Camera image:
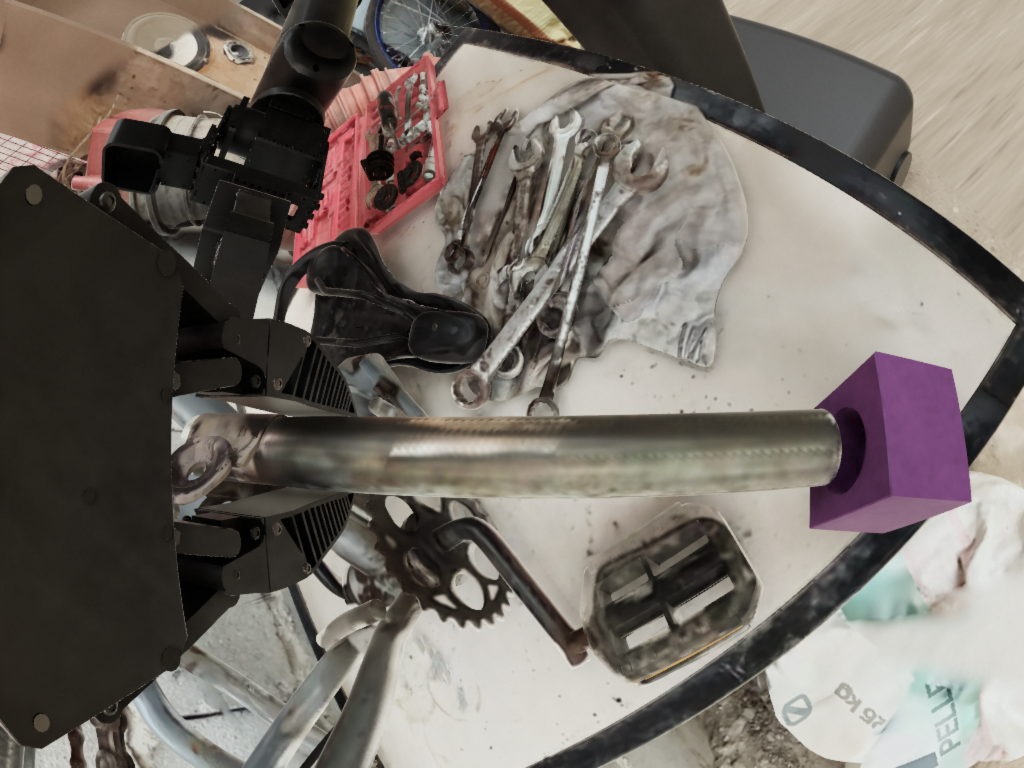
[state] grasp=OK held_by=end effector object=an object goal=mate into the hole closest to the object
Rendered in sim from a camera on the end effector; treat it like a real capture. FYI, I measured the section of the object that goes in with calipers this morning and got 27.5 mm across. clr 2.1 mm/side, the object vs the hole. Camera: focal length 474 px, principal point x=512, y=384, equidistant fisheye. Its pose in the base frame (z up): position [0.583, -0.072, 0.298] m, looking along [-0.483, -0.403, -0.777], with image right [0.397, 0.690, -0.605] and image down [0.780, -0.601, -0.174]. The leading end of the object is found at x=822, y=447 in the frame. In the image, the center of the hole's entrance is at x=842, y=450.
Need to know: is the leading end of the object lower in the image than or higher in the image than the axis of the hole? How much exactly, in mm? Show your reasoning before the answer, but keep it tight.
Leading end at x=822, y=447, hole at x=842, y=450
Gap along the axis ≈ 7.8 mm
Pushed straight in, it lands at x=839, y=449
Its miss has a component of 1.0 px toward the top of the picture
Scale that way ≈ 2.78 px/mm
Offset = 1.0 / 2.78 = 0.4 mm
Answer: higher, 0.4 mm
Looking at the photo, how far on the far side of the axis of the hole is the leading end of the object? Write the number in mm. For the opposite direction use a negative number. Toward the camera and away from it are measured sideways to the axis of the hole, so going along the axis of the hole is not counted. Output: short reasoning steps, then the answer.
Leading end at x=822, y=447, hole at x=842, y=450
Gap along the axis ≈ 7.8 mm
Pushed straight in, it lands at x=839, y=449
Its miss has a component of 2.2 px to the far side
Scale that way ≈ 1.34 px/mm
Offset = 2.2 / 1.34 = 1.6 mm
Answer: 1.6
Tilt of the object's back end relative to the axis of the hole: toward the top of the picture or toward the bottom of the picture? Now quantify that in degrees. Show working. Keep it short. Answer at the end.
Leading end at x=822, y=447
50 mm back along its center line: x=695, y=454
If it were straight, that would be at x=696, y=429
The difference has a component of 24.2 px toward the bottom of the picture
At about 2.98 px/mm, that's 24.2 / 2.98 = 8.1 mm
Its back end leans asin(8.1 / 50) = 9° that way, so its leading end points toward the top of the picture
Answer: down, 9 degrees
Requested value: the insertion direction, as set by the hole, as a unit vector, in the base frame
[0.57, 0.65, -0.50]
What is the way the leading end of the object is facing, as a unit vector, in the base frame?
[0.44, 0.74, -0.51]
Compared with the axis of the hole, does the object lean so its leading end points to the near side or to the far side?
far side
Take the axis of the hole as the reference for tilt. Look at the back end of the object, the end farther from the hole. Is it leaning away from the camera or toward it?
Toward it
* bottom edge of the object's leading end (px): x=821, y=485
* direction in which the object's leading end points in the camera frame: [0.99, -0.02, -0.12]
